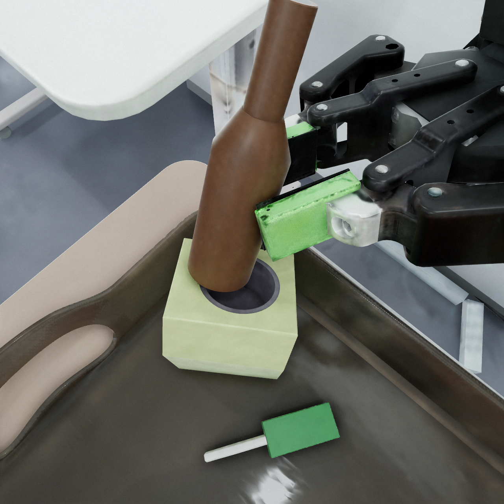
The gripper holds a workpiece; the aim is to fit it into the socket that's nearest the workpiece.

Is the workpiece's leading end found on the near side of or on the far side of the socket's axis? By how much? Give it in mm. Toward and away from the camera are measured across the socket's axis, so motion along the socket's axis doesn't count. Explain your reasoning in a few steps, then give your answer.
Leading end at [219, 268], socket at [239, 281]
Gap along the axis ≈ 1.6 mm
Pushed straight in, it lands at [218, 271]
Its miss has a component of 6.7 px to the far side
Scale that way ≈ 1.65 px/mm
Offset = 6.7 / 1.65 = 4.1 mm
Answer: 4.1 mm to the far side
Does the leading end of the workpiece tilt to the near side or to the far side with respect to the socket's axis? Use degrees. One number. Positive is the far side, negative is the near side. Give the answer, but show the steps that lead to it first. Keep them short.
If it were straight, the workpiece would be seen about 45° from end-on
It's seen about 47° from end-on
Its tail end leans 47 - 45 = 2° to the far side, so its leading end points to the near side
Answer: -2
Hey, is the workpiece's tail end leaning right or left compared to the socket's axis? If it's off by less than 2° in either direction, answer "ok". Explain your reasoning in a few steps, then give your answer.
Leading end at [219, 268]
50 mm back along its center line: [246, 170]
If it were straight, that would be at [233, 170]
The difference has a component of 13.2 px right
At about 2.82 px/mm, that's 13.2 / 2.82 = 4.7 mm
Its tail end leans asin(4.7 / 50) = 5° that way, so its leading end points left
Answer: Right
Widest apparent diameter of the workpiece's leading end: 64 px
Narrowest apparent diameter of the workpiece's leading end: 44 px
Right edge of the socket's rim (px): [275, 287]
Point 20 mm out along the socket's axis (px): [246, 247]
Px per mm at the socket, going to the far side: 1.7
